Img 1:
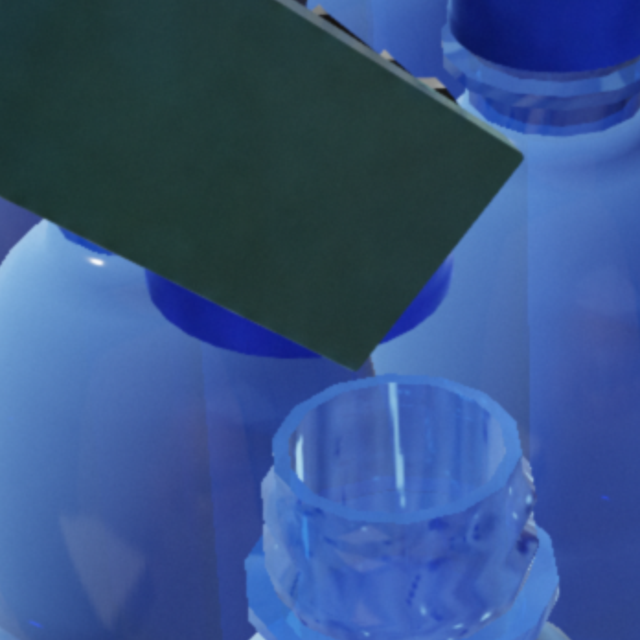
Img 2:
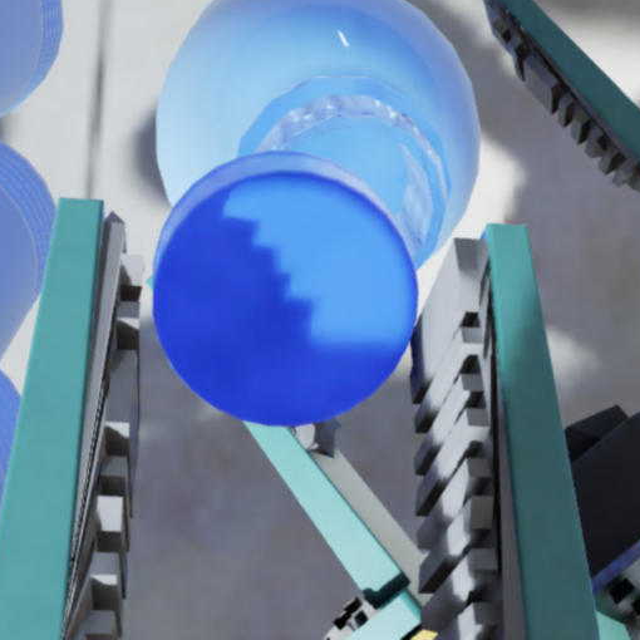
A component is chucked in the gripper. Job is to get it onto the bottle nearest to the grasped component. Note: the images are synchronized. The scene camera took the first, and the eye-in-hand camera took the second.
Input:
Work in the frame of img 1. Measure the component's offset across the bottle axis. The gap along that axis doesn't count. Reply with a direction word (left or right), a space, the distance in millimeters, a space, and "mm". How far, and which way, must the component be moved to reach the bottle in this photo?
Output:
right 8 mm
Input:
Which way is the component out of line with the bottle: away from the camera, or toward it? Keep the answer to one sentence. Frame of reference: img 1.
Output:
It is out of line away from the camera.
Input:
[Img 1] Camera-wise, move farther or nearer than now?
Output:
Nearer
